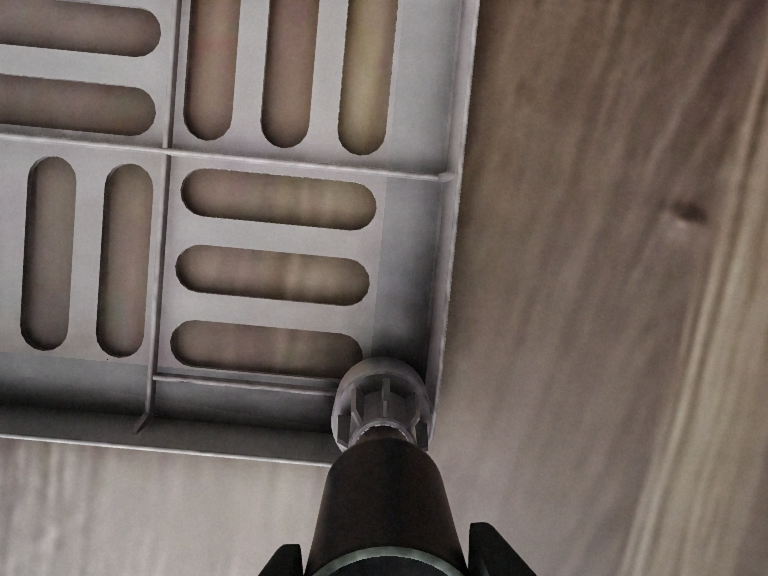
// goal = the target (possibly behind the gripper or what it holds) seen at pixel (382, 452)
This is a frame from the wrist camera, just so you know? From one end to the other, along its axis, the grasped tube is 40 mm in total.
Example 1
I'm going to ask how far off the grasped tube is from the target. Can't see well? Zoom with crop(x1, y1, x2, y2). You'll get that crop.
crop(260, 336, 500, 576)
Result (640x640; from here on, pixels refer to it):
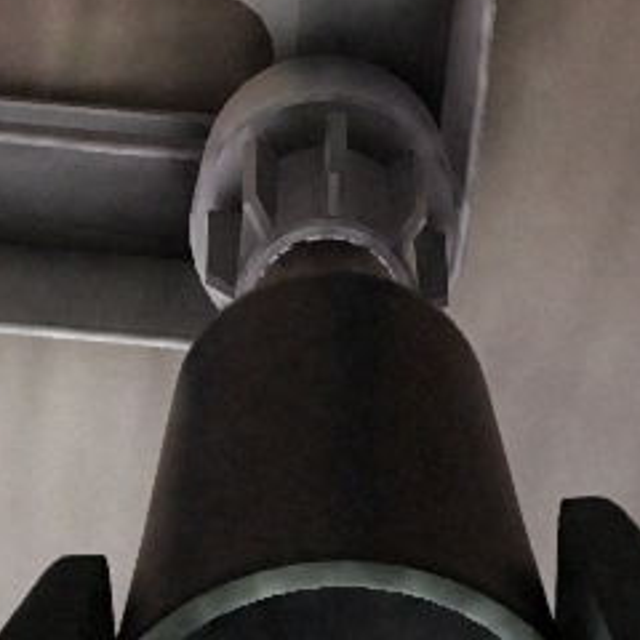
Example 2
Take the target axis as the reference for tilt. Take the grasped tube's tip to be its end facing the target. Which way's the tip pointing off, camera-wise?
Toward the camera.
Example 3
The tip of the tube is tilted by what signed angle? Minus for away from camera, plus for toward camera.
+8°
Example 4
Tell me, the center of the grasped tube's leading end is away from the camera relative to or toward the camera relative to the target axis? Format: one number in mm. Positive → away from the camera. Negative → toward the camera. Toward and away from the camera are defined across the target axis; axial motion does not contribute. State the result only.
+4.3
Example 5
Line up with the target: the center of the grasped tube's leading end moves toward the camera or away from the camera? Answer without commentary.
toward
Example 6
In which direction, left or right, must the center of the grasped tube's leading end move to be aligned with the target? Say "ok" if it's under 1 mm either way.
ok
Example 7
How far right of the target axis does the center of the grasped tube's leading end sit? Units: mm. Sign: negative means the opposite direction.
+0.2
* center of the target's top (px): (325, 310)
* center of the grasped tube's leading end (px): (330, 406)
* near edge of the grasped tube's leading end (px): (327, 260)
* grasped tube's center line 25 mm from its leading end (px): (336, 621)
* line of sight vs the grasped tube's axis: 29 deg
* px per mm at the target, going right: 13.1
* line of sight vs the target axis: 18 deg
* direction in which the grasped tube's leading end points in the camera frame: [-0.01, -0.22, 0.98]
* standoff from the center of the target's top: 8.2 mm
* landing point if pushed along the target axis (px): (329, 366)
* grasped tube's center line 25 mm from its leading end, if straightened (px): (335, 566)
